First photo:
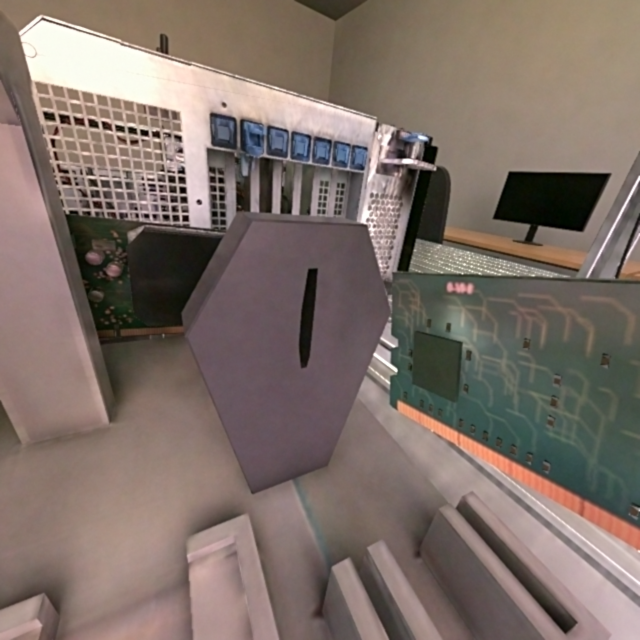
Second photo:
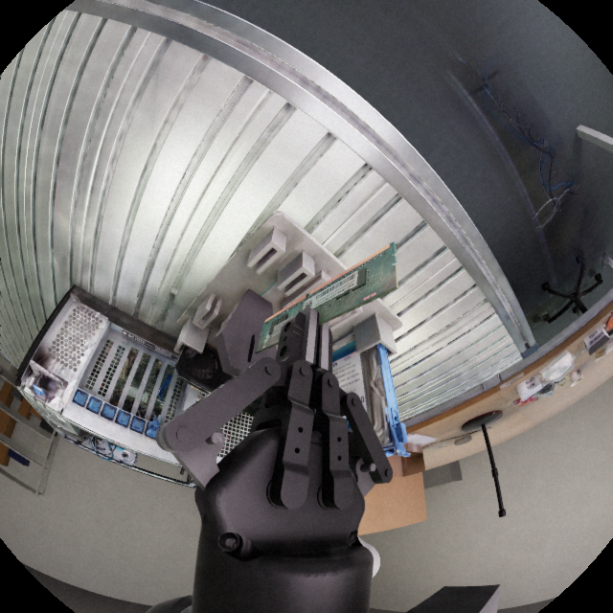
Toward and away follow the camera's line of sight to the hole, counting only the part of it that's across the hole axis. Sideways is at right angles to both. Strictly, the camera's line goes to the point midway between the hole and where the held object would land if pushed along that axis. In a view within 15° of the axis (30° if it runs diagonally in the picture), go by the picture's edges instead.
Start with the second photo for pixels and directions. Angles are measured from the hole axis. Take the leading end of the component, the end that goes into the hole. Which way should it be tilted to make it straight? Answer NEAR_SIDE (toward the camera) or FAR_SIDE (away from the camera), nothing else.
NEAR_SIDE
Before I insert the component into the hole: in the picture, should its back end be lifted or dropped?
Lifted
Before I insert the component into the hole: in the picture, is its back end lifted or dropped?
Dropped
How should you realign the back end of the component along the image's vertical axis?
Tilt it up
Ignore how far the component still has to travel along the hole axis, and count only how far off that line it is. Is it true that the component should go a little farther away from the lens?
Yes
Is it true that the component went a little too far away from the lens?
No
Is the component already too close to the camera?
Yes
